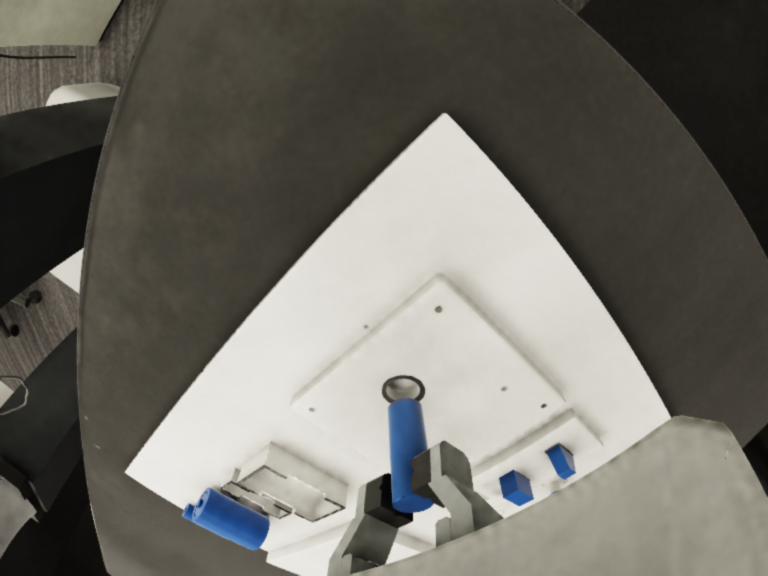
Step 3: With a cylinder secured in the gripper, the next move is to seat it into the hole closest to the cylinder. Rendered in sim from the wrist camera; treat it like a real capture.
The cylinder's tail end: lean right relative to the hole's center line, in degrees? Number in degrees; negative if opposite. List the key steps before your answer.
Leading end at [404, 408]
30 mm back along its center line: [410, 462]
If it were straight, that would be at [405, 460]
The difference has a component of 4.9 px right
At about 2.47 px/mm, that's 4.9 / 2.47 = 2.0 mm
Its tail end leans asin(2.0 / 30) = 4° that way, so its leading end points left
Answer: 4

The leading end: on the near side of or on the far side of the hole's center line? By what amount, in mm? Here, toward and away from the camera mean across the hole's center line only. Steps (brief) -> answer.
Leading end at [404, 408], hole at [403, 391]
Gap along the axis ≈ 17.9 mm
Pushed straight in, it lands at [404, 382]
Its miss has a component of 8.3 px to the near side
Scale that way ≈ 1.45 px/mm
Offset = 8.3 / 1.45 = 5.7 mm
Answer: near side, 5.7 mm

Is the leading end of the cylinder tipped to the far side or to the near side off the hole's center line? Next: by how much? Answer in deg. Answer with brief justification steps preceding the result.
If it were straight, the cylinder would be seen about 46° from end-on
It's seen about 50° from end-on
Its tail end leans 50 - 46 = 4° to the far side, so its leading end points to the near side
Answer: near side, 4°

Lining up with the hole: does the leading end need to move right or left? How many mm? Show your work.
Leading end at [404, 408], hole at [403, 391]
Gap along the axis ≈ 17.9 mm
Pushed straight in, it lands at [404, 382]
Its miss has a component of 1.3 px right
Scale that way ≈ 2.0 px/mm
Offset = 1.3 / 2.0 = 0.6 mm
Answer: left, 0.6 mm

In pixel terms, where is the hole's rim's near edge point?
[402, 378]

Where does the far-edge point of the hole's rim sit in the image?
[403, 403]

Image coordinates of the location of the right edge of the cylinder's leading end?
[422, 407]

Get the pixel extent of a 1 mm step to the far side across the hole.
1.4

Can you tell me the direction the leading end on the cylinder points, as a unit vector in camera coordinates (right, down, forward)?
[-0.04, -0.52, 0.85]

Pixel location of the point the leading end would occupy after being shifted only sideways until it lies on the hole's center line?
[403, 417]

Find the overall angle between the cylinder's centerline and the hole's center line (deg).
5°
